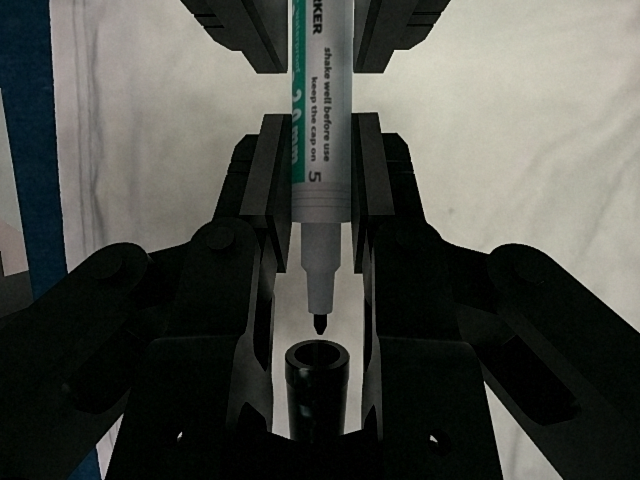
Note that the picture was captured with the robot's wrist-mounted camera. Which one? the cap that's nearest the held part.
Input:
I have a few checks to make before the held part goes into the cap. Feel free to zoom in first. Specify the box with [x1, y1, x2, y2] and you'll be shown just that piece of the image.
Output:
[240, 210, 430, 400]
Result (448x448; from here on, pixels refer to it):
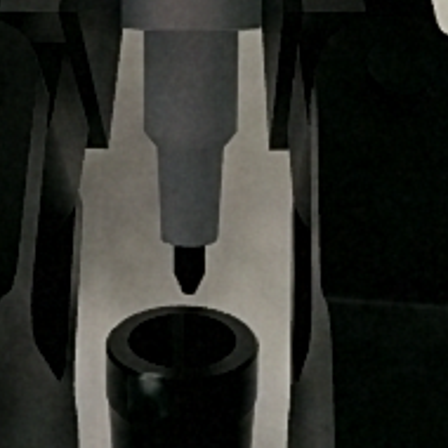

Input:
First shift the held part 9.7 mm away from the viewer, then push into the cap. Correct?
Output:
No. That move goes the wrong way. Swing the held part's rear end 6 degrees toward the viewer, pivoting on its leading end. Move the held part 9.7 mm toward the viewer. Then slide it straight in.
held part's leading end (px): (189, 293)
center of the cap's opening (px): (182, 338)
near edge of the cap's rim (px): (181, 368)
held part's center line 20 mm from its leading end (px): (190, 126)
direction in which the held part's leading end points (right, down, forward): [-0.01, 1.00, 0.05]
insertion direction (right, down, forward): [-0.01, 0.99, 0.16]

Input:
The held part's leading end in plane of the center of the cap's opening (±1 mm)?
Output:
yes
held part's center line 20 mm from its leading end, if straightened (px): (190, 130)
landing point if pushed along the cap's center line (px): (189, 298)
